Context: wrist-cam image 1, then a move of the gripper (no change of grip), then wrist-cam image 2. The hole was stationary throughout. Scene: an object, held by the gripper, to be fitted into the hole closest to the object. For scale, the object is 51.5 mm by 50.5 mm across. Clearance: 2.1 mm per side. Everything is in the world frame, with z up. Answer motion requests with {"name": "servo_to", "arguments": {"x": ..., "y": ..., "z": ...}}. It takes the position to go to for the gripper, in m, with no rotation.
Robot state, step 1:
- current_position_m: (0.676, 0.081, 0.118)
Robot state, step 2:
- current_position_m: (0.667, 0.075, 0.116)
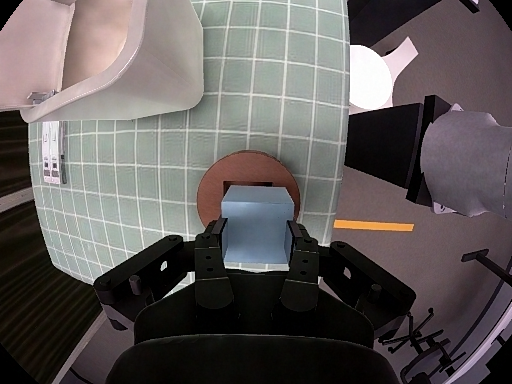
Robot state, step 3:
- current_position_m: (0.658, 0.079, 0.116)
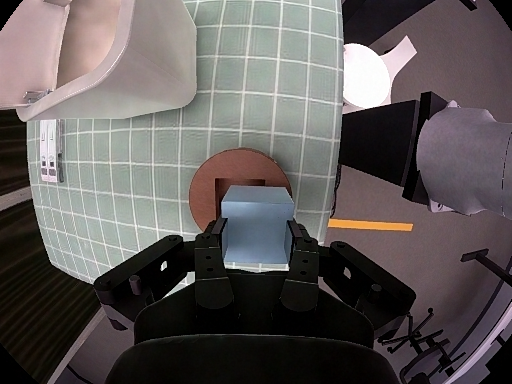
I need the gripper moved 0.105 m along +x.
{"name": "servo_to", "arguments": {"x": 0.763, "y": 0.079, "z": 0.116}}

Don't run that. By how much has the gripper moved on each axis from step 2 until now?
(-0.009, 0.004, 0.000)
